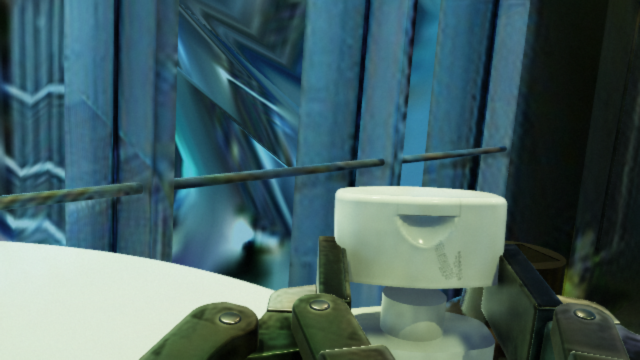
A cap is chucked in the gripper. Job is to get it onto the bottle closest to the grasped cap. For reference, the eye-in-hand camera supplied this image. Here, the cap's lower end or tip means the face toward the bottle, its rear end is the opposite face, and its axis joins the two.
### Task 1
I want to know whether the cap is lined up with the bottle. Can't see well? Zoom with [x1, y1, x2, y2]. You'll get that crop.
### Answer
[310, 110, 560, 360]
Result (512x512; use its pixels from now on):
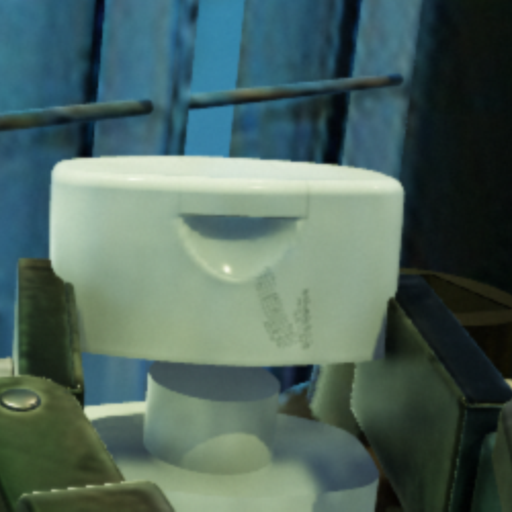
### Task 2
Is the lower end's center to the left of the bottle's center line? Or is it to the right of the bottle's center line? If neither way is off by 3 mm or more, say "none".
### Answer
none
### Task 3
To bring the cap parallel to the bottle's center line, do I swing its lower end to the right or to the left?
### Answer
Left
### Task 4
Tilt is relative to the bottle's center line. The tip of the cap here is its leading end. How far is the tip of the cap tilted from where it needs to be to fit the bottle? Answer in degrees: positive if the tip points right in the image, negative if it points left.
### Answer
+2°
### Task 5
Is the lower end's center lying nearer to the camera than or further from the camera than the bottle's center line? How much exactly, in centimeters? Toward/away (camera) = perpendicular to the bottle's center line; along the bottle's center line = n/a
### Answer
0.03 cm nearer
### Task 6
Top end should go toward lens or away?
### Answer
toward
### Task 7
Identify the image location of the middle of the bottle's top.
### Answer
(214, 375)
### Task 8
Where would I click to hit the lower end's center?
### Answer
(216, 336)
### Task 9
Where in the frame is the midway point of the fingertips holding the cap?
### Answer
(209, 329)
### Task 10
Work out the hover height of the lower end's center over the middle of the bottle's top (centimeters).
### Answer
0.56
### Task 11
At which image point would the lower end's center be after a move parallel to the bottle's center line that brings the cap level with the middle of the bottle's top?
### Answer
(212, 375)
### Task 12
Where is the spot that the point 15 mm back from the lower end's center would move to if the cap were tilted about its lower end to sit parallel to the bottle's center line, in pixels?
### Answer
(225, 231)
